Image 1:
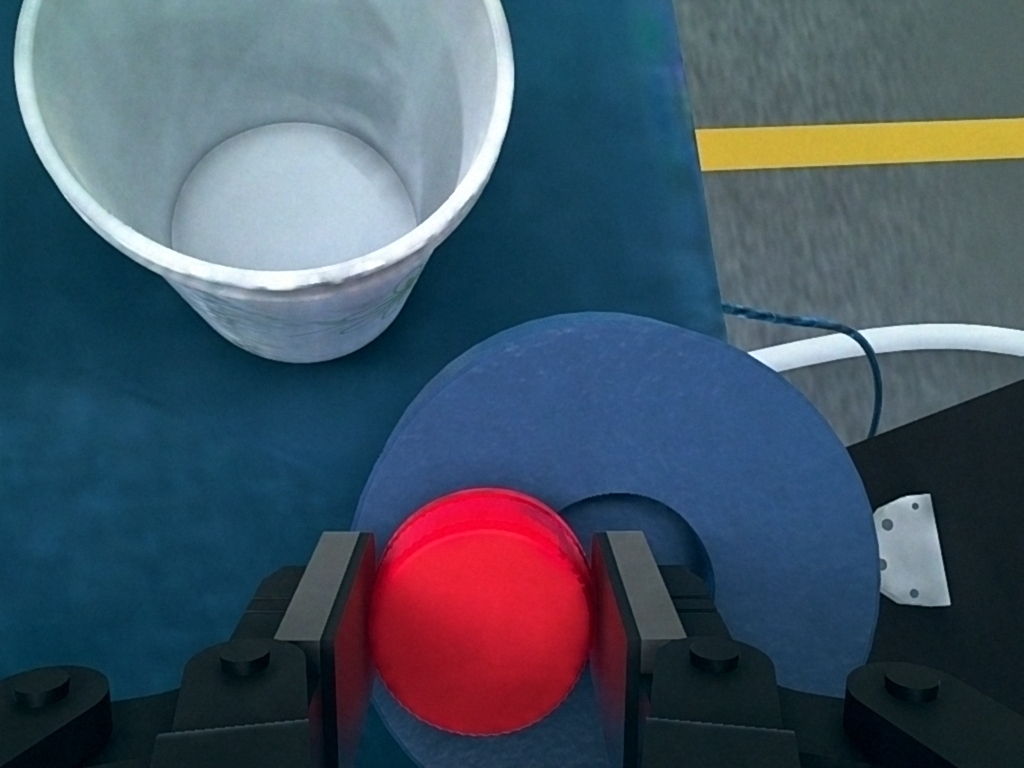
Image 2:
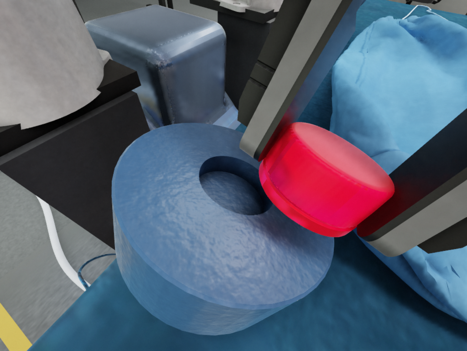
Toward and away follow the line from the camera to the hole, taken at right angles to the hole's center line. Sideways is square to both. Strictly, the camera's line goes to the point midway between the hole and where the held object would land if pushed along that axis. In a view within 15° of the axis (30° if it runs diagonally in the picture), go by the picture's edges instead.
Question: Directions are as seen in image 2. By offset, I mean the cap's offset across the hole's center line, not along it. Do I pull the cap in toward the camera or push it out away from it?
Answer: Push it out away from the camera, 7.2 mm.
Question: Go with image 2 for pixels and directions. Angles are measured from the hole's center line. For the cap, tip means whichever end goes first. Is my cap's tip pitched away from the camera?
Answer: No.
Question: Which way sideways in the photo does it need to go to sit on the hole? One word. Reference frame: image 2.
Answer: left
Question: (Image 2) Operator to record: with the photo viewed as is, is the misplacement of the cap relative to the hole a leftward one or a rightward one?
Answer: Rightward
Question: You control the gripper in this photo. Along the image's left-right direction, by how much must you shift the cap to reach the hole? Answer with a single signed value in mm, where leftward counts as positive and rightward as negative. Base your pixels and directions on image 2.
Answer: +20.8 mm
